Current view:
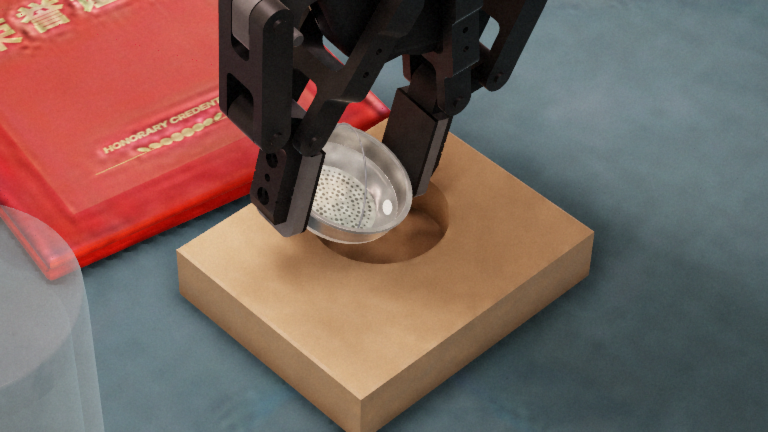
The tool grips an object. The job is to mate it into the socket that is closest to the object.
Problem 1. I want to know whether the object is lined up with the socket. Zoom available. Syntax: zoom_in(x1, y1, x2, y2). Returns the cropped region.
zoom_in(170, 30, 570, 430)
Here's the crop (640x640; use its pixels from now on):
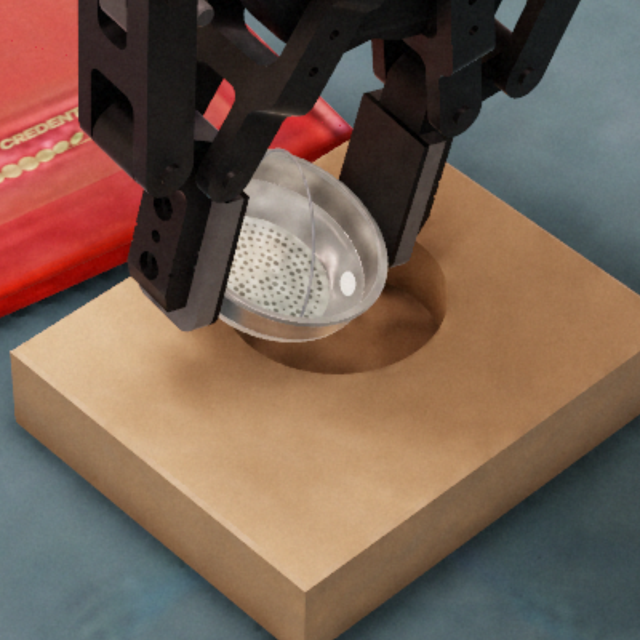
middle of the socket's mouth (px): (335, 293)
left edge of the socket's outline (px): (222, 291)
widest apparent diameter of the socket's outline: 226 px
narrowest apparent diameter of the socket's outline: 157 px
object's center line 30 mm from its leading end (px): (306, 191)
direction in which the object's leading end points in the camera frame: [-0.38, 0.61, 0.69]
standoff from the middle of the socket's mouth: 9.1 mm
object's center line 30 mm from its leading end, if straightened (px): (258, 177)
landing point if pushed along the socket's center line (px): (258, 303)
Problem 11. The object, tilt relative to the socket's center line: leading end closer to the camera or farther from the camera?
farther
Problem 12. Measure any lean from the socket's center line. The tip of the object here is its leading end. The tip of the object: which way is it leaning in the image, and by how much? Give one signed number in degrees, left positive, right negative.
21°
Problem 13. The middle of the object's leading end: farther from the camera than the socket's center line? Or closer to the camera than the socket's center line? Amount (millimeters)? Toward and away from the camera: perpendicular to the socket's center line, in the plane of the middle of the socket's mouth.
closer, 3.8 mm
